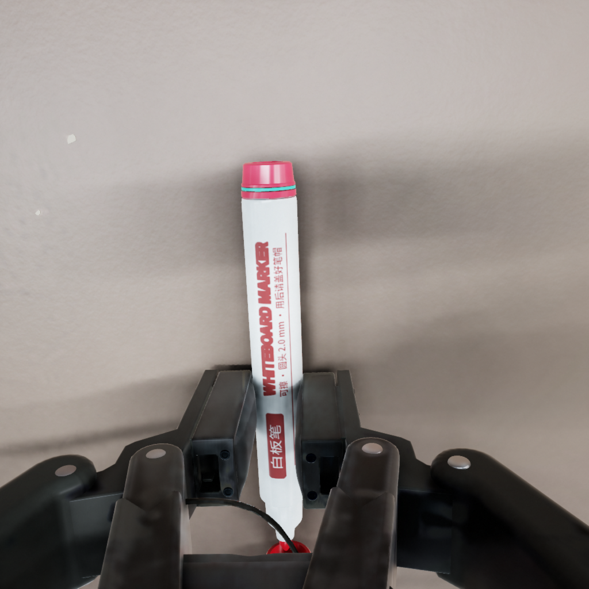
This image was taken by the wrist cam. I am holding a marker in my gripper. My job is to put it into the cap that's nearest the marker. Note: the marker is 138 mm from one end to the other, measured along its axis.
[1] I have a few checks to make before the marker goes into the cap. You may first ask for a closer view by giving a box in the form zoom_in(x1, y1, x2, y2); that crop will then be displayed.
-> zoom_in(230, 449, 370, 589)
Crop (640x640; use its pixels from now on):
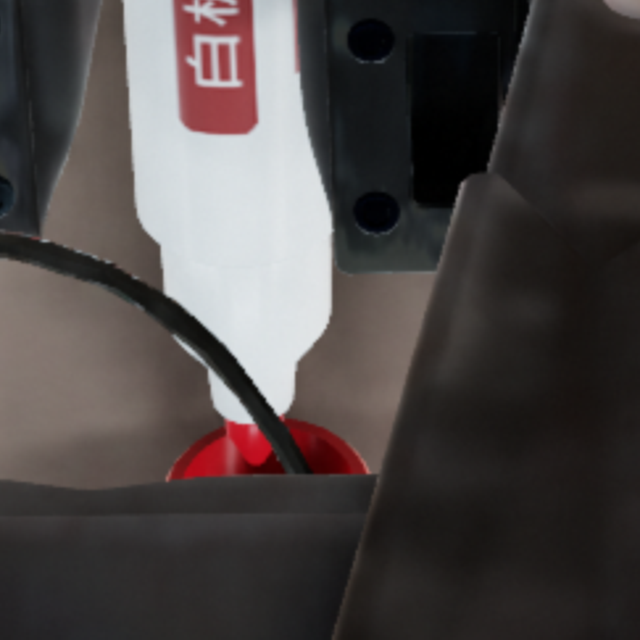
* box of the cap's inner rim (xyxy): [181, 427, 353, 552]
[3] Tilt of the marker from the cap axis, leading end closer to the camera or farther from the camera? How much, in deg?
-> farther, 2°
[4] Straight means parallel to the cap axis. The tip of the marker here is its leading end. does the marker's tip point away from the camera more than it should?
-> yes
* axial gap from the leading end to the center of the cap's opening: 1 mm
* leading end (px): [256, 457]
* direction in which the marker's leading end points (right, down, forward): [0.04, 0.96, 0.28]
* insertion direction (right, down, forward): [0.03, 0.97, 0.26]
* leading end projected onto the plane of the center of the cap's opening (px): [256, 471]
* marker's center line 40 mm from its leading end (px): [235, 20]
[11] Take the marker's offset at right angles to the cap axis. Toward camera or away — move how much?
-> 2 mm toward the camera.
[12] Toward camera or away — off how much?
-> 2 mm away from the camera.
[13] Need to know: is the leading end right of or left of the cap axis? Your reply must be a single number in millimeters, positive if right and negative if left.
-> -1
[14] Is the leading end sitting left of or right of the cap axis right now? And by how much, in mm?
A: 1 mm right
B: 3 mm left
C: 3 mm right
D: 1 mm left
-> D
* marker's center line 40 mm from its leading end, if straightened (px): [239, 11]
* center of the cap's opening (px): [267, 487]
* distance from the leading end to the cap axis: 2 mm
